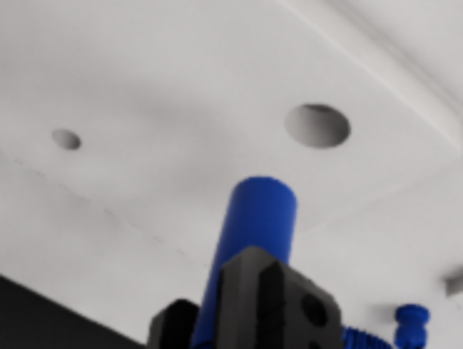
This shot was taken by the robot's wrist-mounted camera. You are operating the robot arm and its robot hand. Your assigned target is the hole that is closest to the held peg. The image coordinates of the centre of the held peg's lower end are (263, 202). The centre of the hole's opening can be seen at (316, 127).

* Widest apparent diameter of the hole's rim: 66 px
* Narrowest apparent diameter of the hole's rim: 44 px
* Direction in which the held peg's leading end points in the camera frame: [0.16, -0.69, 0.70]
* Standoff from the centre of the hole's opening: 24.8 mm
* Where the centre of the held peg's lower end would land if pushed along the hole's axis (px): (278, 124)
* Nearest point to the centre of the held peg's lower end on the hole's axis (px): (305, 205)
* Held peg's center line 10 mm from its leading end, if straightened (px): (257, 237)

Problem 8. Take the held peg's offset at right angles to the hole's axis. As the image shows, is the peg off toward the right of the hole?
No

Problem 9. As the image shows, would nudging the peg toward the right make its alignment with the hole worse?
No

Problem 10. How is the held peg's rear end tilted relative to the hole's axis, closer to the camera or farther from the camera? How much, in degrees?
Closer, 15°
